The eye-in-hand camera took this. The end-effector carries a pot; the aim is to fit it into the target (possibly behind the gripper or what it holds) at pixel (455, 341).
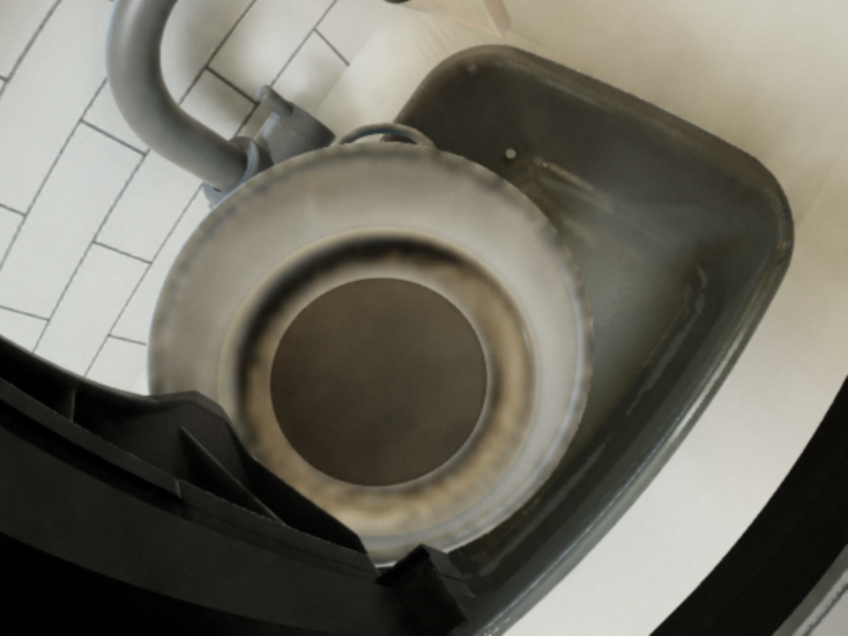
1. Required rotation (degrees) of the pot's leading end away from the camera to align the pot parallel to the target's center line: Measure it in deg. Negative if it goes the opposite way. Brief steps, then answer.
Leading end at (377, 377)
50 mm back along its center line: (361, 328)
If it were straight, that would be at (289, 358)
The difference has a component of 50.3 px closer to the camera
At about 3.07 px/mm, that's 50.3 / 3.07 = 16.4 mm
Its tail end leans asin(16.4 / 50) = 19° that way, so its leading end points farther from the camera
So: -19
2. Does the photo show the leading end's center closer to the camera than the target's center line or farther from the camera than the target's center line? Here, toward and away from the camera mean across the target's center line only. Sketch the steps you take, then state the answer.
Leading end at (377, 377), target at (455, 341)
Gap along the axis ≈ 23.5 mm
Pushed straight in, it lands at (405, 382)
Its miss has a component of 35.9 px farther from the camera
Scale that way ≈ 2.38 px/mm
Offset = 35.9 / 2.38 = 15.1 mm
So: farther
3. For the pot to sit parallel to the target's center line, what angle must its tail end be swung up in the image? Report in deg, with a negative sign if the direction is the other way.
-16
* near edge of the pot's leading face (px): (504, 427)
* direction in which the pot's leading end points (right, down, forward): [0.16, 0.48, 0.86]
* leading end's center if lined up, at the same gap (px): (431, 331)
